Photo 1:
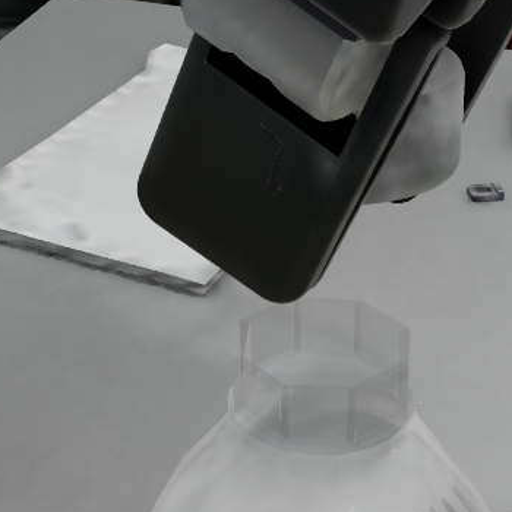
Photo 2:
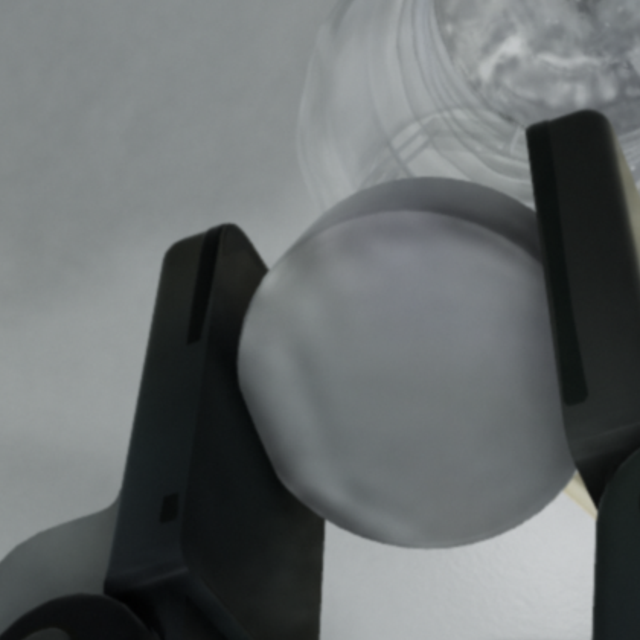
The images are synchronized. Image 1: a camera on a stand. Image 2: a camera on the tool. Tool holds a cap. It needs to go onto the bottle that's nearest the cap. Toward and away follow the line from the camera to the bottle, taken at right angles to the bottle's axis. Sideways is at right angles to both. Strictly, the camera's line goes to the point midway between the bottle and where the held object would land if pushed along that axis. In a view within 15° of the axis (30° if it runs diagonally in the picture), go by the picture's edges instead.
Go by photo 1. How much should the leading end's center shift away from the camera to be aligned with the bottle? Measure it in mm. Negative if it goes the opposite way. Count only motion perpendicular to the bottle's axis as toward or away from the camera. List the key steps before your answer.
Photo 1: leading end at [336, 159], bottle at [323, 343]
Photo 2: leading end at [437, 338], bottle at [460, 243]
Let g be the gap along the axis, d the offset away from photo 1's camera, and s the offset to the right in photo 1
s ≈ 1.5 mm
In photo 1 it looks 21.6 mm out along the axis: 0.85 g + 0.53 d = 21.6
In photo 2 it looks 8.4 mm out along the axis: 0.36 g - 0.88 d + 0.33 s = 8.4
Solving: g = 24.7 mm, d = 1.1 mm
Final answer: -1.1
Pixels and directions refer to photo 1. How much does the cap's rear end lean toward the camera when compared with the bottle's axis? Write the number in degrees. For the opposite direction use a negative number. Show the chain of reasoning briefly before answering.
Leading end at [336, 159]
10 mm back along its center line: [335, 75]
If it were straight, that would be at [337, 77]
The difference has a component of 2.0 px away from the camera
At about 3.36 px/mm, that's 2.0 / 3.36 = 0.6 mm
Its rear end leans asin(0.6 / 10) = 3° that way, so its leading end points toward the camera
Final answer: -3
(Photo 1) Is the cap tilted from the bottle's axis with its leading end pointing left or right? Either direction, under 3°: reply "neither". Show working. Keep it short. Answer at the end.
Leading end at [336, 159]
10 mm back along its center line: [335, 75]
If it were straight, that would be at [337, 77]
The difference has a component of 2.1 px left
At about 8.81 px/mm, that's 2.1 / 8.81 = 0.2 mm
Its rear end leans asin(0.2 / 10) = 1° that way, so its leading end points right
Final answer: neither
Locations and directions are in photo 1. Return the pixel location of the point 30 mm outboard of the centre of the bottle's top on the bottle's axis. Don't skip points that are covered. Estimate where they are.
[323, 121]
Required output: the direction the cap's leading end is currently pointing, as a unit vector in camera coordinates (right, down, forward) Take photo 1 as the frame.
[-0.04, 0.81, 0.59]
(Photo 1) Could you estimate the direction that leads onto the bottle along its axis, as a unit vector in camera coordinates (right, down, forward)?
[-0.07, 0.77, 0.64]
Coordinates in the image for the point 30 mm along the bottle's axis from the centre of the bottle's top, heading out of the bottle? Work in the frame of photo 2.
[405, 357]
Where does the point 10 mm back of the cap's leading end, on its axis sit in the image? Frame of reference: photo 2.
[419, 380]
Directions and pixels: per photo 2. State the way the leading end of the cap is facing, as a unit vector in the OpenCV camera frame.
[0.08, -0.32, 0.94]
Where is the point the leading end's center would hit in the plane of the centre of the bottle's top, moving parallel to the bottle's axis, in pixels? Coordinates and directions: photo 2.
[477, 247]
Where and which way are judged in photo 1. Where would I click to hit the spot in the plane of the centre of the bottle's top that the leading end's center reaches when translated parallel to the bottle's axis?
[334, 338]
